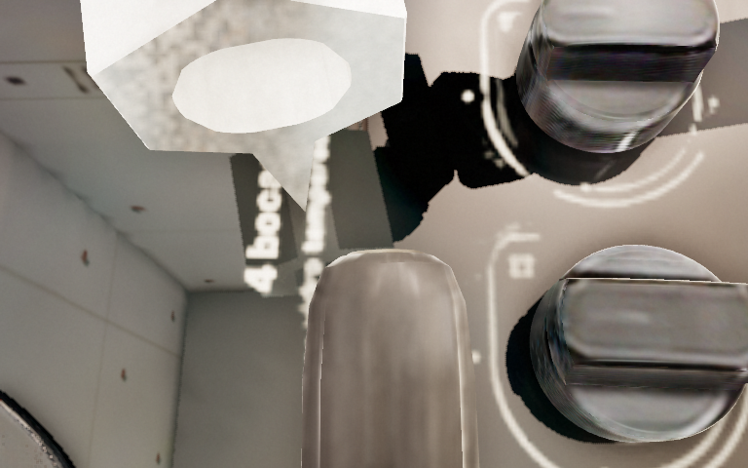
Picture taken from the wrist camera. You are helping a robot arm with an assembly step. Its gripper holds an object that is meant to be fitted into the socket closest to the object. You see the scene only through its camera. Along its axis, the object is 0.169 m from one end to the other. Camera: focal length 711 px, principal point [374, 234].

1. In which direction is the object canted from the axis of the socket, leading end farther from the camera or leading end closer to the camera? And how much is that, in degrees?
Closer, 8°

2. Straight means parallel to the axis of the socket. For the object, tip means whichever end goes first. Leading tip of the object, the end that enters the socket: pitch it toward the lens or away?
Away

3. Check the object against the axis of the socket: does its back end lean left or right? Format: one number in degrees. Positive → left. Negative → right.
+11

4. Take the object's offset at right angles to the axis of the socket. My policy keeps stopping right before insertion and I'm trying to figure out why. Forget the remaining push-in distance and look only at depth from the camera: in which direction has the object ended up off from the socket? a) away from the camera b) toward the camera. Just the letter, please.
a

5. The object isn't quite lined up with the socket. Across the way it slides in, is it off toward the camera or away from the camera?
away

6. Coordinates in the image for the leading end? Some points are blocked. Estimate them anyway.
[386, 254]

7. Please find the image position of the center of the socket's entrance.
[264, 90]

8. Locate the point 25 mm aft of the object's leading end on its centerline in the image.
[389, 418]

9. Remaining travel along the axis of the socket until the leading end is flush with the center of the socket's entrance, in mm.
29.4 mm

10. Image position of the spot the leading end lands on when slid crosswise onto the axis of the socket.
[295, 264]

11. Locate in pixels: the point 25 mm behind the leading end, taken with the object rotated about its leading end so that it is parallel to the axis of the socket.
[421, 415]

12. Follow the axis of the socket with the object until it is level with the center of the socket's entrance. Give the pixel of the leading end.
[350, 88]
